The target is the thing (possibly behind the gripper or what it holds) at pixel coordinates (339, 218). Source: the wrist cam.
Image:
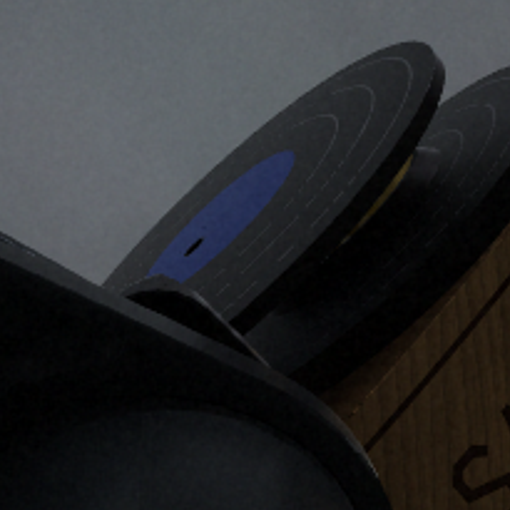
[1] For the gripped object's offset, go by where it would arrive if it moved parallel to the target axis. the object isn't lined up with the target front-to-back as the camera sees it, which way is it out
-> forward, toward the camera
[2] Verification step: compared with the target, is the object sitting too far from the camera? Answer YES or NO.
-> NO
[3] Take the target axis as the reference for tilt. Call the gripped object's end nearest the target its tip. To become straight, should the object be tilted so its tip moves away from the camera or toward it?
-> It should be tilted so its tip moves toward the camera.
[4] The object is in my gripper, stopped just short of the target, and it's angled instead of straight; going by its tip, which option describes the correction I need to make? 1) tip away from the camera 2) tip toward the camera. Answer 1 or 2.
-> 2
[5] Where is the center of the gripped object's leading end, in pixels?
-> [224, 233]
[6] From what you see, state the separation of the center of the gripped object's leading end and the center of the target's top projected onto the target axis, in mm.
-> 22 mm
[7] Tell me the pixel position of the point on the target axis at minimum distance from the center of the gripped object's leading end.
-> [287, 164]
